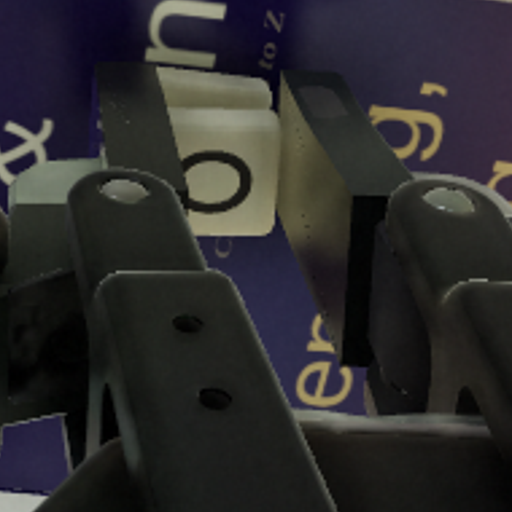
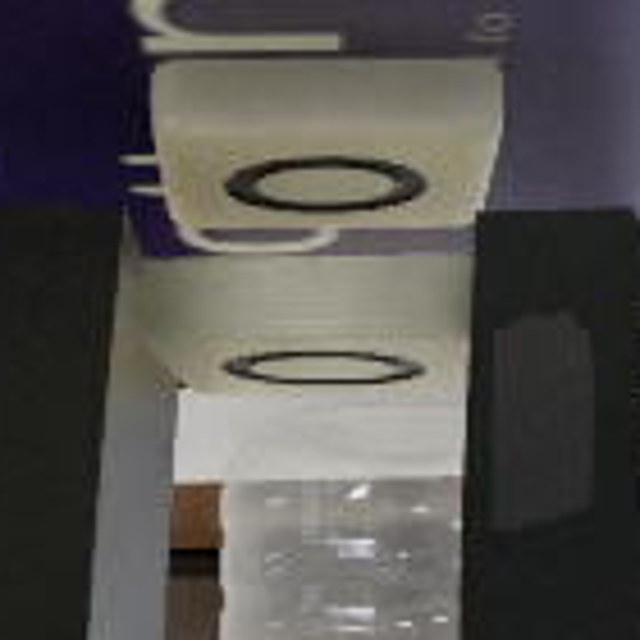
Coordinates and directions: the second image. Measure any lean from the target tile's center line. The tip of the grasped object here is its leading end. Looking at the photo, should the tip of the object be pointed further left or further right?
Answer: It should be pointed further left.
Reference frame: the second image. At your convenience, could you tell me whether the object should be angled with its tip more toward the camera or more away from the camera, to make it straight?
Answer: Away
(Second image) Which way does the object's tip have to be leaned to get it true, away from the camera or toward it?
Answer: Away
